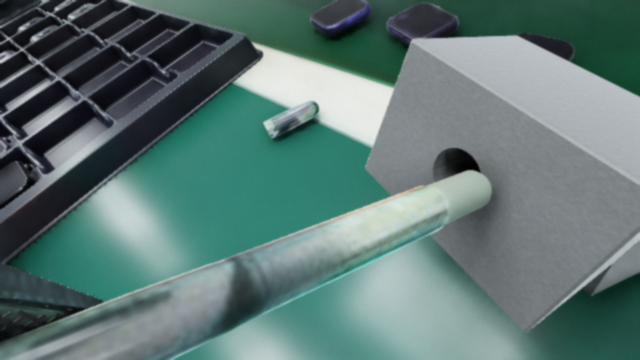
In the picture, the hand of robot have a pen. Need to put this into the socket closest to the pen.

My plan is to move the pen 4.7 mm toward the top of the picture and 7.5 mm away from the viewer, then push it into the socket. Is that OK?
Yes. It's already straight, so go ahead.
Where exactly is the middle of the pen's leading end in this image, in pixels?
[476, 187]
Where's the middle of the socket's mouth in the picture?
[455, 175]
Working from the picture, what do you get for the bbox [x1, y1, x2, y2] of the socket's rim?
[433, 147, 481, 202]
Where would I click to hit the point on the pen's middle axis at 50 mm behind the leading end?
[310, 257]
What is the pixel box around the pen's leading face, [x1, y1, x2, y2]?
[459, 168, 494, 206]
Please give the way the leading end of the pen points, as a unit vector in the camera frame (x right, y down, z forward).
[0.82, -0.25, 0.52]
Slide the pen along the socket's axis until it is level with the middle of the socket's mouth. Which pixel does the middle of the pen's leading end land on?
[485, 184]
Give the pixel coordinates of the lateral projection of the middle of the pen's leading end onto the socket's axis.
[447, 178]
